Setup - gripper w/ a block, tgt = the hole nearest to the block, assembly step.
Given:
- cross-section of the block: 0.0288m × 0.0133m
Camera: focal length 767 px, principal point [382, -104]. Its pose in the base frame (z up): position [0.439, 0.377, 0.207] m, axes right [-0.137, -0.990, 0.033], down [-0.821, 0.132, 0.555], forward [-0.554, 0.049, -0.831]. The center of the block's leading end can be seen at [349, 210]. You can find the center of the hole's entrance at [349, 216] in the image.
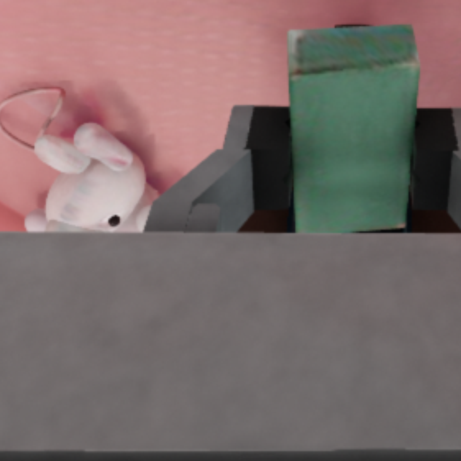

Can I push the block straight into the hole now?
No. Twist the block 6 degrees clockwise, as seen from its back end. Then slide it straight in.
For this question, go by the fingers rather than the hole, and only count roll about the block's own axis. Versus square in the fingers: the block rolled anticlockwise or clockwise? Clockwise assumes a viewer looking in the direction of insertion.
anticlockwise
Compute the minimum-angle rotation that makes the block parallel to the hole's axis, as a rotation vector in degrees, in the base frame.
[0, 1, 1]
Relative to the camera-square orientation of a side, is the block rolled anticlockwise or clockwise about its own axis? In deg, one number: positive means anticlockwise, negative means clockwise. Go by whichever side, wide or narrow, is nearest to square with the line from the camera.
5
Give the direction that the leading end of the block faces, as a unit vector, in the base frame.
[-0.98, 0.17, -0.02]
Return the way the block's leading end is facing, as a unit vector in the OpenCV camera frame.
[-0.04, 0.82, 0.57]
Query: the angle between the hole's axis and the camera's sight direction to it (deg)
34 degrees
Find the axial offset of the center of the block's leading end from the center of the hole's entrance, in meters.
0.003 m
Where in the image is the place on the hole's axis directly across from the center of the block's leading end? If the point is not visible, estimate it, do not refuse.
[349, 210]
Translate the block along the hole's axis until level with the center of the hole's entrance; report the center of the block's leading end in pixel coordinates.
[349, 217]
